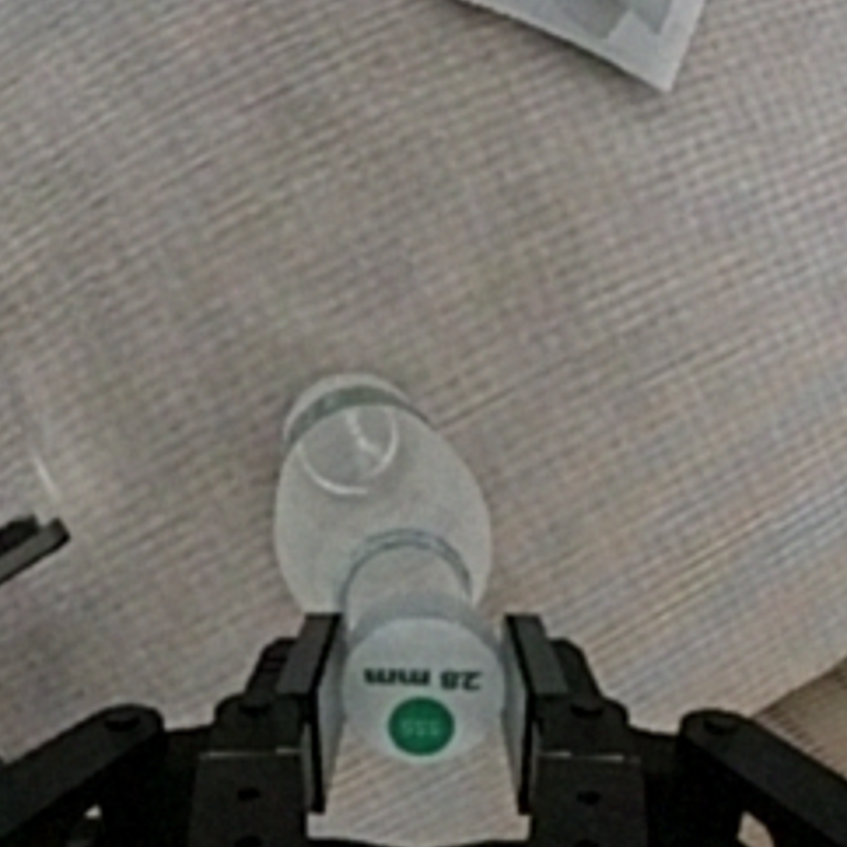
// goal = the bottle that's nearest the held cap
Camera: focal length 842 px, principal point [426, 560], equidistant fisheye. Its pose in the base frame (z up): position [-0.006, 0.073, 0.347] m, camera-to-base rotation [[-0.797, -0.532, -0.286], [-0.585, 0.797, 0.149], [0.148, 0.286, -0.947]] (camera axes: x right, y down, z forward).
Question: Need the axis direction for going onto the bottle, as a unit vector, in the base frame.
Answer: [0.00, 0.00, -1.00]
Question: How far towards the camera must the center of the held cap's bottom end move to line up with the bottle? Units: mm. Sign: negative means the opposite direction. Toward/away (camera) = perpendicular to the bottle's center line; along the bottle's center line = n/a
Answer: 2
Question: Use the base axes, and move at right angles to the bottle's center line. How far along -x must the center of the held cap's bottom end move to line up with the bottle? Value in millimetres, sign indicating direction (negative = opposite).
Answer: -1
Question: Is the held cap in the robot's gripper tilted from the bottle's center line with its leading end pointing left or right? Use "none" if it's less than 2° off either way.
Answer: right
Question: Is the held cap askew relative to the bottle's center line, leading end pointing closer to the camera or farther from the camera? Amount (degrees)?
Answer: 3.4° farther
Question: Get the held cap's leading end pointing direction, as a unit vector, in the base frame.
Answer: [-0.13, -0.08, -0.99]
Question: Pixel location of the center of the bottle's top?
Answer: [411, 623]
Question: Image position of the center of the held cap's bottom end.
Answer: [422, 663]
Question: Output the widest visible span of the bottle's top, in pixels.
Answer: 123
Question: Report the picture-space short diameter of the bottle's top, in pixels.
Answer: 114
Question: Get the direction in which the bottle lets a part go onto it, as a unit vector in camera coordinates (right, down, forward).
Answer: [-0.15, -0.29, 0.95]
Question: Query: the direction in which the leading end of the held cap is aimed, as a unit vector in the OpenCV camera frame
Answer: [0.00, -0.28, 0.96]
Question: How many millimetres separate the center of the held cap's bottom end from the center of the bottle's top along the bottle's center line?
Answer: 16 mm
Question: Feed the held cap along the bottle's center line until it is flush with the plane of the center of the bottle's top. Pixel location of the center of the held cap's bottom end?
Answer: [411, 633]
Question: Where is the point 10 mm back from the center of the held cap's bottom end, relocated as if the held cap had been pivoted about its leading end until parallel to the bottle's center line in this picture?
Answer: [430, 685]
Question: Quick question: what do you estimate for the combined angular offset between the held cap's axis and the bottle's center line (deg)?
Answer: 8.5
